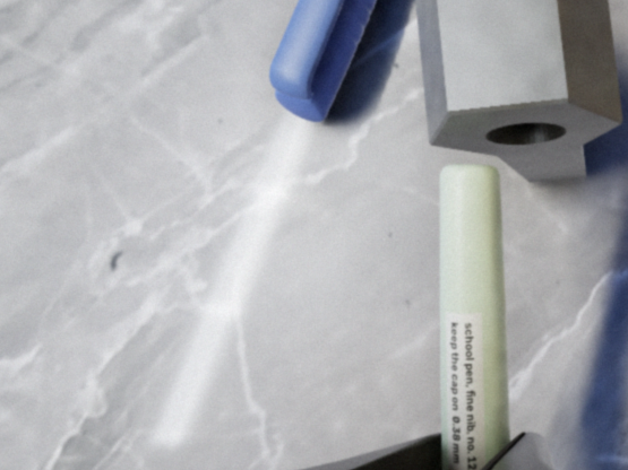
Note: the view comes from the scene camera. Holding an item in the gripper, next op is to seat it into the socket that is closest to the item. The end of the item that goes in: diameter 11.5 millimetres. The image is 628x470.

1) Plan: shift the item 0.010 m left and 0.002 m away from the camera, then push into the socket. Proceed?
No. That move goes the wrong way. Tilt the item's back end 5° right and 10° toward the camera, pivoting on its leading end. Move the item 0.010 m right and 0.002 m away from the camera. Then guide it straight in.
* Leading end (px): (470, 164)
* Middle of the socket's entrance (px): (526, 134)
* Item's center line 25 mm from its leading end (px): (473, 307)
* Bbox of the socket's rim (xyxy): [485, 122, 566, 144]
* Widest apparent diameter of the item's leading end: 58 px
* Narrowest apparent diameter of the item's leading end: 1 px
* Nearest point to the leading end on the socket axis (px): (529, 162)
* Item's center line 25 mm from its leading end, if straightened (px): (485, 312)
